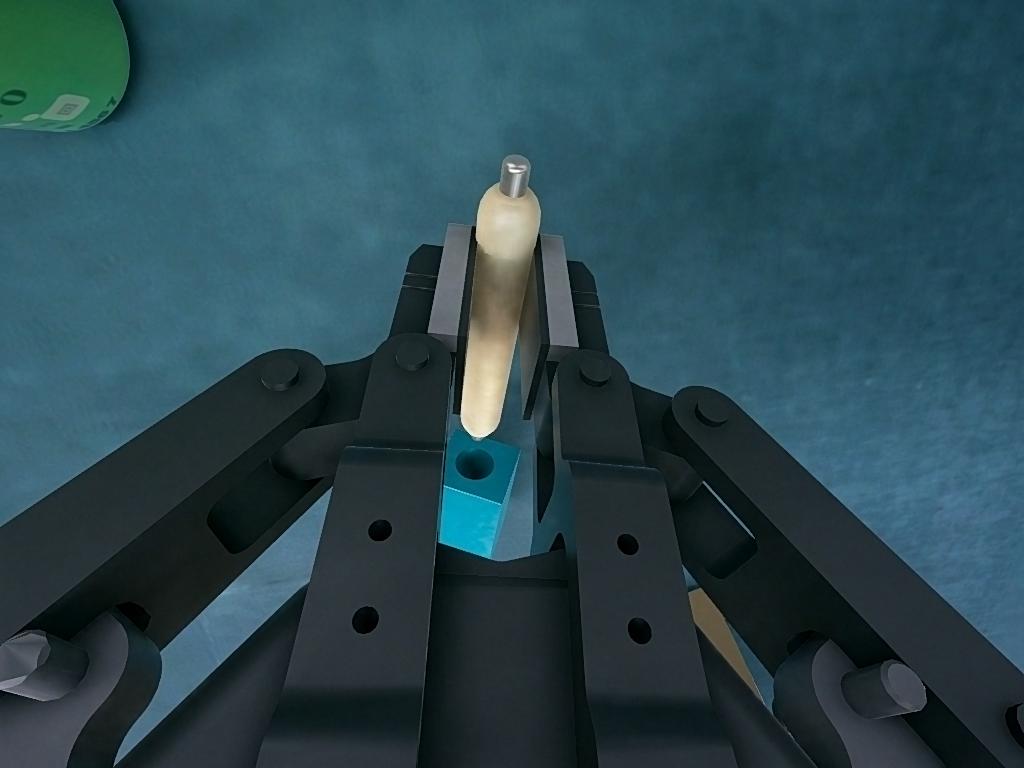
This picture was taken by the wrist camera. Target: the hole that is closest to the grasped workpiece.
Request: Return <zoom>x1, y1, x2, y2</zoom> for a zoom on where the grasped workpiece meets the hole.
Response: <zoom>370, 280, 630, 540</zoom>
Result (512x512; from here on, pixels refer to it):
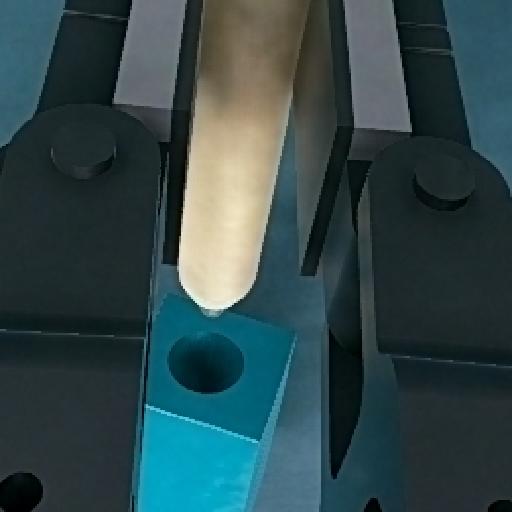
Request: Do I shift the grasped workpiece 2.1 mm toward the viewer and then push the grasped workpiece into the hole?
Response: No. That move goes the wrong way. Tilt the grasped workpiece's tail end 9° away from the viewer, pivoting on its leading end. Shift the grasped workpiece 2.1 mm away from the viewer. Then guide it straight in.
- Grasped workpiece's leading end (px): [211, 309]
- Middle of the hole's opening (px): [206, 361]
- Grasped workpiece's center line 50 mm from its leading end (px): [239, 116]
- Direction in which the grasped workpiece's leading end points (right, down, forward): [-0.13, 0.60, 0.79]
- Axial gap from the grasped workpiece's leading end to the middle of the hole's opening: 17.5 mm
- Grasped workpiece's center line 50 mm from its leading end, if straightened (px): [244, 77]
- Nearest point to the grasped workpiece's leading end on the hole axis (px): [215, 301]
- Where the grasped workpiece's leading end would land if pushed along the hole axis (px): [203, 370]
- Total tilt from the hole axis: 9°
